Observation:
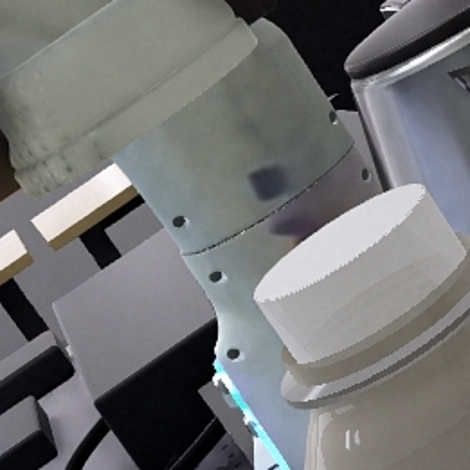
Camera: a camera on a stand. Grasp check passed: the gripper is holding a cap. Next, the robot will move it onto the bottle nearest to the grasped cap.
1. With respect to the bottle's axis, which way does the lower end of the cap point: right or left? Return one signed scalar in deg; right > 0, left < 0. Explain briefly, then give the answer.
Lower end at (144,119)
10 mm back along its center line: (87,38)
If it were straight, that would be at (88,37)
The difference has a component of 1.4 px left
At about 9.95 px/mm, that's 1.4 / 9.95 = 0.1 mm
Its rear end leans asin(0.1 / 10) = 1° that way, so its lower end points right
Answer: 1

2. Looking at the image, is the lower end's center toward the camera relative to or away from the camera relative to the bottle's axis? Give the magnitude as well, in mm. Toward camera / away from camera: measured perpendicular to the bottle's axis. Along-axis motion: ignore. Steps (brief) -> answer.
Lower end at (144,119), bottle at (337,240)
Gap along the axis ≈ 22.8 mm
Pushed straight on, it lands at (267,300)
Its miss has a component of 11.3 px toward the camera
Scale that way ≈ 1.94 px/mm
Offset = 11.3 / 1.94 = 5.8 mm
Answer: toward, 5.8 mm

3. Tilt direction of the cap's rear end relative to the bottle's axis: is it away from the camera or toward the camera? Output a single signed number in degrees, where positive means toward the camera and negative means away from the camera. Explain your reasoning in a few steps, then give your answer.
If it were straight, the cap would be seen about 86° from end-on
It's seen about 85° from end-on
Its rear end leans 86 - 85 = 1° toward the camera, so its lower end points away from the camera
Answer: 1
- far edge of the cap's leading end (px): (142,109)
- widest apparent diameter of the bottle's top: 201 px
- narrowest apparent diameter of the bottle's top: 41 px
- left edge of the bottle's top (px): (252,297)
